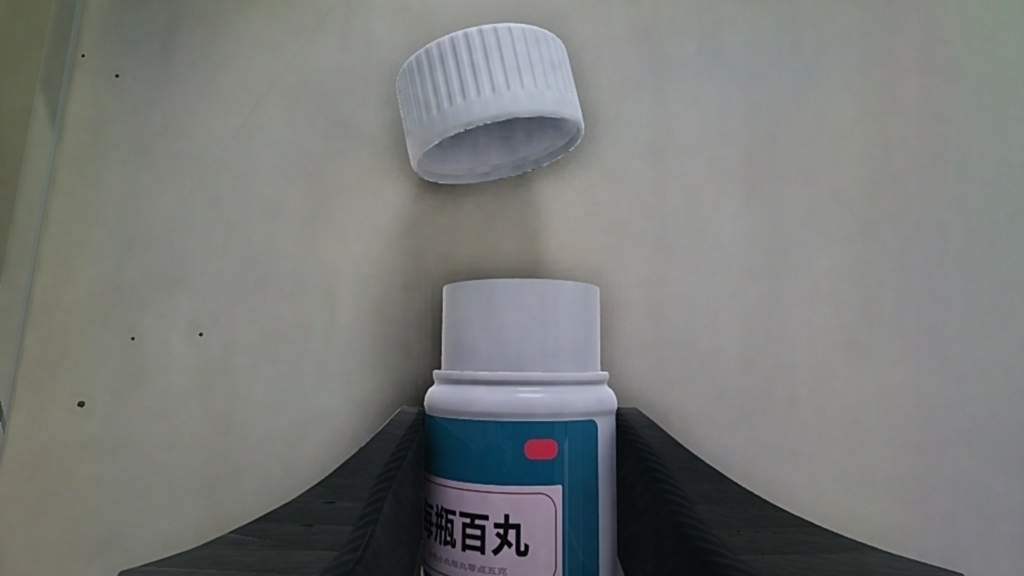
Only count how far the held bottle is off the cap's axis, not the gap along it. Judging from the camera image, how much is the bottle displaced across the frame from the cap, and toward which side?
1.5 mm toward the left
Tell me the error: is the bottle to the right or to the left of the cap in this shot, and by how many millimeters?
To the left, 1.5 millimeters
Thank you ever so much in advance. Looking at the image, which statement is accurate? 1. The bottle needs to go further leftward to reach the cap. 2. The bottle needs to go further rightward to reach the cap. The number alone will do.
2
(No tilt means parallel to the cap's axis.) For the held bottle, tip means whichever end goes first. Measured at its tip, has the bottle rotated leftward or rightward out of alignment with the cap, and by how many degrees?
Rightward, 12.7°
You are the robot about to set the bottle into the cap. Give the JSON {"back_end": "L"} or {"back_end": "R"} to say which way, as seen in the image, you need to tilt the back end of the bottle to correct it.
{"back_end": "R"}
